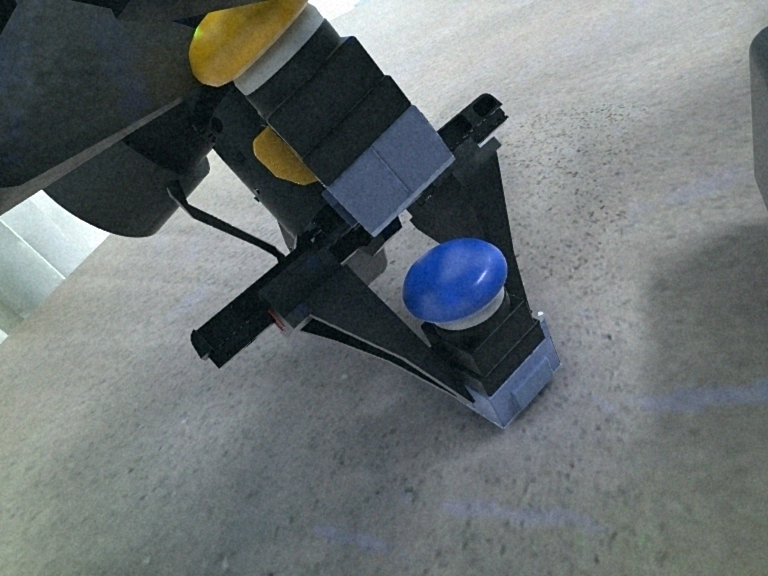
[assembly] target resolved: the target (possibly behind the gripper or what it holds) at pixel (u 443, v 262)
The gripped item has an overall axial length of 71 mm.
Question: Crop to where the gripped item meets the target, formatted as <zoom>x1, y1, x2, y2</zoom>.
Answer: <zoom>180, 0, 650, 470</zoom>
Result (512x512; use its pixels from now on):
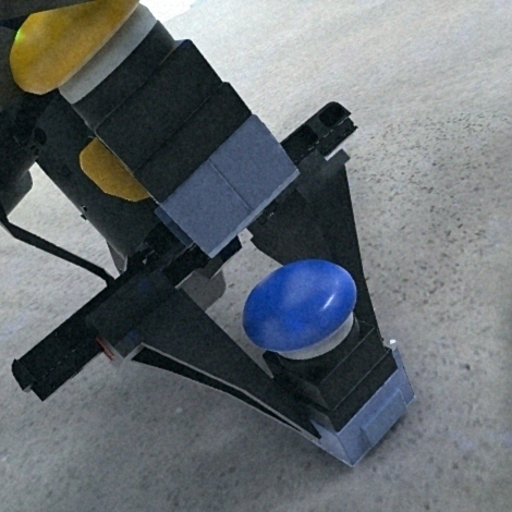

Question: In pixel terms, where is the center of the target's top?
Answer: [286, 286]

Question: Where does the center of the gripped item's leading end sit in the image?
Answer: [229, 204]

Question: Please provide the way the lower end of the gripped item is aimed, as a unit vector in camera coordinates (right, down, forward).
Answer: [0.62, 0.61, 0.49]

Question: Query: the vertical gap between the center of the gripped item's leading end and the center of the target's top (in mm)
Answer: 36.4 mm

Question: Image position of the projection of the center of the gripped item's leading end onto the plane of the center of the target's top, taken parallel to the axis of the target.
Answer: [276, 292]

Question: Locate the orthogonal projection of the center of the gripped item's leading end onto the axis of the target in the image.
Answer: [241, 197]

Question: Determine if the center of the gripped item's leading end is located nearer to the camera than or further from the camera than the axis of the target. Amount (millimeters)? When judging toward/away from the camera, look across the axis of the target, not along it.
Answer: Nearer, 0.3 mm

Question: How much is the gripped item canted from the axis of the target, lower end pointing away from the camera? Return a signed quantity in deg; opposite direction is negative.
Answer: -3

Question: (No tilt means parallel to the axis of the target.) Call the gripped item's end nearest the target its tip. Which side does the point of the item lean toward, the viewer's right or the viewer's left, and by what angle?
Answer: The viewer's right, 12°

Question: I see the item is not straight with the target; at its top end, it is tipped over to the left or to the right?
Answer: It is tipped to the left.
